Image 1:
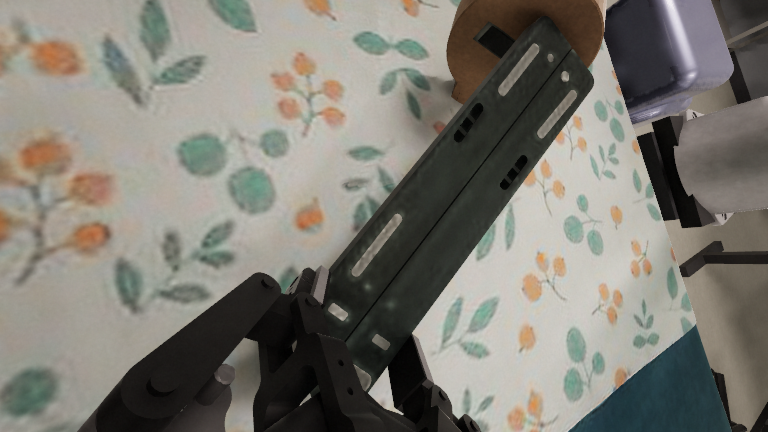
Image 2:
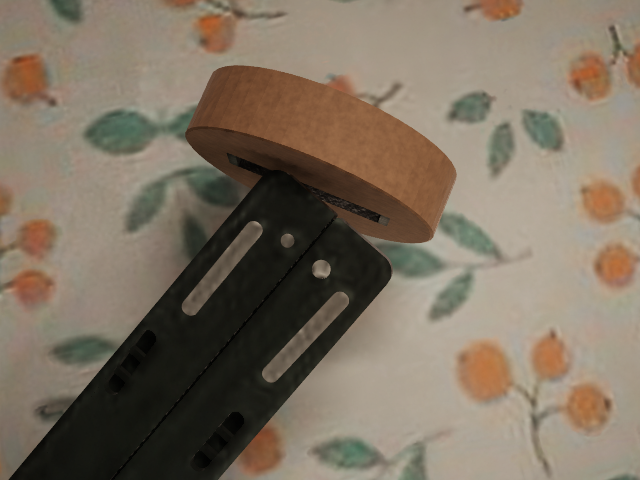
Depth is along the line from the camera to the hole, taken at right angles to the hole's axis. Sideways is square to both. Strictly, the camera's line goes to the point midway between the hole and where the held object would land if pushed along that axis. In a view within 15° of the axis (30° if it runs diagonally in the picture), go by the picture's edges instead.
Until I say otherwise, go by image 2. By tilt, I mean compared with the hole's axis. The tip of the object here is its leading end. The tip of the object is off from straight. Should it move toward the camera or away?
away
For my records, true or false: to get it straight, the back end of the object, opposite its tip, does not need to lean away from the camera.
True
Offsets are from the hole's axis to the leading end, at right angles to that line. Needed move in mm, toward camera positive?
-28.8 mm
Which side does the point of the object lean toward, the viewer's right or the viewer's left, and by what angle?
The viewer's right, 17°
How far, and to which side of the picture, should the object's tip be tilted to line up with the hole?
17° to the left
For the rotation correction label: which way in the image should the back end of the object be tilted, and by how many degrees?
Right, 17°
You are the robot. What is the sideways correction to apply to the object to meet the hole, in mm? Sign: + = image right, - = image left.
-14.8 mm
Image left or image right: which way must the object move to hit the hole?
Image left
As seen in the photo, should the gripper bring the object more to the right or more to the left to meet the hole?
It should bring it more to the left.
